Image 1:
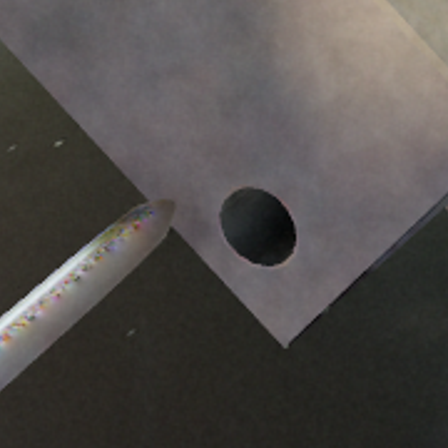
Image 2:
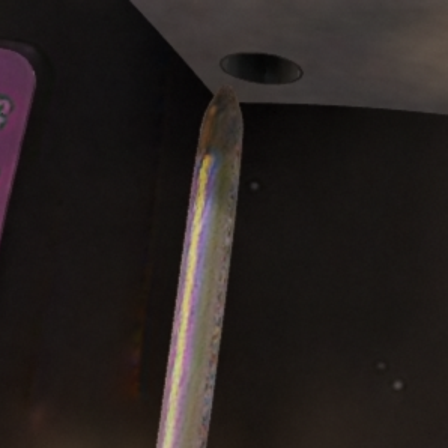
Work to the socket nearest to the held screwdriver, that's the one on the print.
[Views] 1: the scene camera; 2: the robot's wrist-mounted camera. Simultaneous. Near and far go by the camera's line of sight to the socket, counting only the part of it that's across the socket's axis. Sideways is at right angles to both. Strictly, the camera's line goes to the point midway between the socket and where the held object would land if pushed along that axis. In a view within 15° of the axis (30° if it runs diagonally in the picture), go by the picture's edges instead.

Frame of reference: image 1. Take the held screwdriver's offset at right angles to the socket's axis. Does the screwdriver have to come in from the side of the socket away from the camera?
Yes
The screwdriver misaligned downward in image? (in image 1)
No
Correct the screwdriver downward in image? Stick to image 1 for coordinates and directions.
Yes
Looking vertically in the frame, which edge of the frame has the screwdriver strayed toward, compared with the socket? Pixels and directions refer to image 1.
The top edge
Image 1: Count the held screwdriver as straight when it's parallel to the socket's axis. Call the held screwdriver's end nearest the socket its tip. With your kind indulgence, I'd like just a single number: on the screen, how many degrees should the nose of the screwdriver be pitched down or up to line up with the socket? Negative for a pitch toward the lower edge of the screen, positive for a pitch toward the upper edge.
-2°
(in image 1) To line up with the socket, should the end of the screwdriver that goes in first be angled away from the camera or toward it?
away
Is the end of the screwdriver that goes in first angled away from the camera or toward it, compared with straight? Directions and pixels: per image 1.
toward
